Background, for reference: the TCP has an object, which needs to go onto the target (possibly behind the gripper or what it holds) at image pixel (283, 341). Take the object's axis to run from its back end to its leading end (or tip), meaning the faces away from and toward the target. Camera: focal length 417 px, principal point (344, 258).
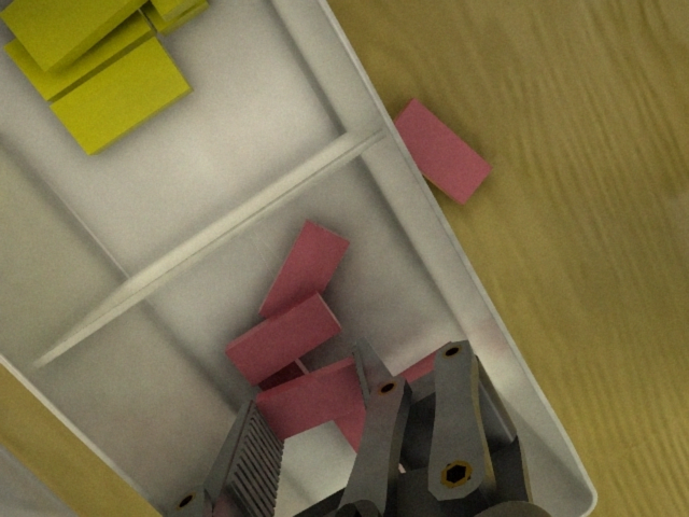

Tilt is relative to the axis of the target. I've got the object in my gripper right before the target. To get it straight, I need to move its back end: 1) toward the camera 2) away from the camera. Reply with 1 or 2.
2
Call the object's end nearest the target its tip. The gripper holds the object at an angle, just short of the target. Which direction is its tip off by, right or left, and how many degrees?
Right, 2 degrees
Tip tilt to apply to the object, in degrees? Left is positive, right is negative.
+2°
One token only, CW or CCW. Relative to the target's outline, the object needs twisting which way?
CCW
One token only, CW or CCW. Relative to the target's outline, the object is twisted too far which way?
CW
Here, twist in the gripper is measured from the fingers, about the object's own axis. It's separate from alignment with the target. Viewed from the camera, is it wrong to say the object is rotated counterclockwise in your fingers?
Yes
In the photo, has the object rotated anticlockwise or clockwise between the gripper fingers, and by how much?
It has rotated 8° clockwise between the fingers.
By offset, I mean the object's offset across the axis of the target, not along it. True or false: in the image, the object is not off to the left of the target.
True
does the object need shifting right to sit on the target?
no
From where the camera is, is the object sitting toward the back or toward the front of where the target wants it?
back
